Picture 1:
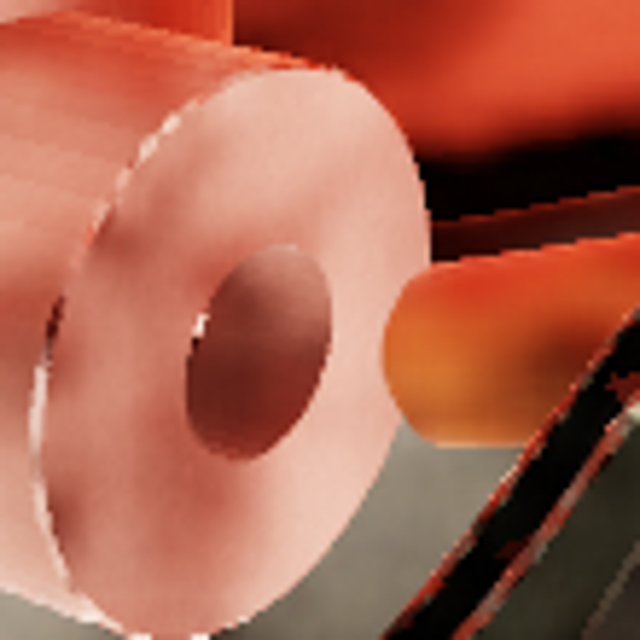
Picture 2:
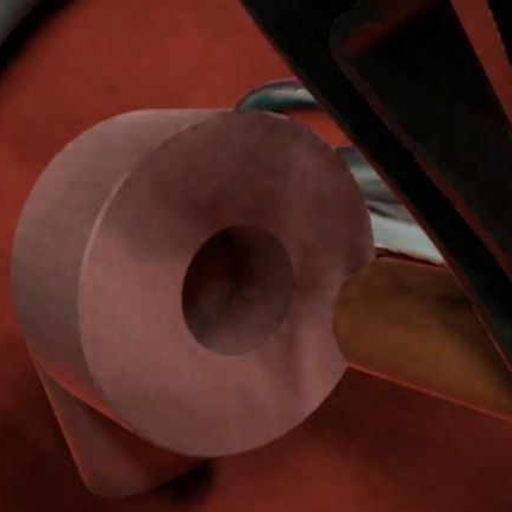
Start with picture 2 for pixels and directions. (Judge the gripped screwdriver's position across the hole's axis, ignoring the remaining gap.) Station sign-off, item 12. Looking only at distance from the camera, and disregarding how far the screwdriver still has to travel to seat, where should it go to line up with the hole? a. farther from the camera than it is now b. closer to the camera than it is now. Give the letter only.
b
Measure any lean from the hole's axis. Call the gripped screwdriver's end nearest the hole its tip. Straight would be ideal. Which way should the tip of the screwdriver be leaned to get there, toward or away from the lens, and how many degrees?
Away from the lens, 20°
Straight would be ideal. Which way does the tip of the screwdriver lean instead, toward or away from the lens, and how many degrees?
Toward the lens, 20°
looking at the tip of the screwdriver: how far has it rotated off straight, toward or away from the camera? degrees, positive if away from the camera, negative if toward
-20°
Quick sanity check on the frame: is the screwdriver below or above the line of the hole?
Above
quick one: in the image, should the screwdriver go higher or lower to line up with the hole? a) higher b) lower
b
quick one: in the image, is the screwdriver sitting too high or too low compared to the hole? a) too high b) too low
a
